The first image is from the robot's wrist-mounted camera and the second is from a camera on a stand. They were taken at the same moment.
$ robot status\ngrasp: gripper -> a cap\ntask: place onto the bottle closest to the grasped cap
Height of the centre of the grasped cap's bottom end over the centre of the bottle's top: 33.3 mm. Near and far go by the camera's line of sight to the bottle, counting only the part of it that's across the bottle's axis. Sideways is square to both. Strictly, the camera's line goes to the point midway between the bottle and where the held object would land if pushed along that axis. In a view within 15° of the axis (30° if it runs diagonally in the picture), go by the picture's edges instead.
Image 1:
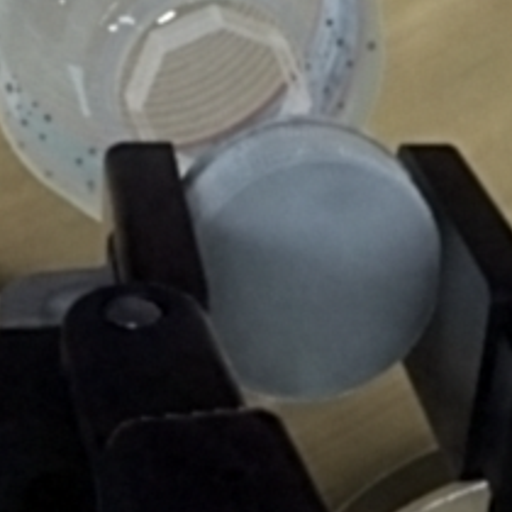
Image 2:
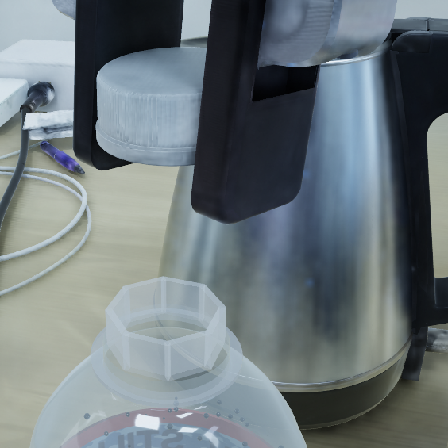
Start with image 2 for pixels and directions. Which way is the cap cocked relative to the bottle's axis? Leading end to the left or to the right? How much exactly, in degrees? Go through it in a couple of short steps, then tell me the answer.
Leading end at x=175, y=134
10 mm back along its center line: x=175, y=80
If it were straight, that would be at x=175, y=79
The difference has a component of 0.4 px to the left
At about 5.8 px/mm, that's 0.4 / 5.8 = 0.1 mm
Its back end leans asin(0.1 / 10) = 1° that way, so its leading end points to the right
=> Right, 1 degree

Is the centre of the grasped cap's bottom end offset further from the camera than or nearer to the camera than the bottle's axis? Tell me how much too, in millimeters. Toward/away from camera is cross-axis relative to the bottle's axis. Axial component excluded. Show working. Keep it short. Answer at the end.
Image 2: leading end at x=175, y=134, bottle at x=165, y=308
Image 1: leading end at x=292, y=242, bottle at x=221, y=107
Let g be the gap along the axis, d the offset away from image 2's camera, and s the offset to the right in image 2
s ≈ 2.2 mm
In image 2 it looks 31.4 mm out along the axis: 0.82 g + 0.57 d - 0.01 s = 31.4
In image 1 it looks 16.5 mm out along the axis: 0.28 g + 0.93 d + 0.24 s = 16.5
Solving: g = 33.4 mm, d = 7.1 mm
=> Further, 7.1 mm

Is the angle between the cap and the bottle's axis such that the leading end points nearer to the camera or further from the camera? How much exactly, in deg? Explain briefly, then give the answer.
If it were straight, the cap would be seen about 68° from end-on
It's seen about 68° from end-on
Its back end leans 68 - 68 = 0°
=> 0 degrees
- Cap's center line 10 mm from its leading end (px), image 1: x=309, y=274
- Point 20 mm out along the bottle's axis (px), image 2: x=164, y=217
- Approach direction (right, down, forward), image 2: [0.06, 0.86, 0.51]
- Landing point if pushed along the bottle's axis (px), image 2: x=176, y=288
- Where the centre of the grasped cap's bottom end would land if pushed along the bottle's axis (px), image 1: x=246, y=158
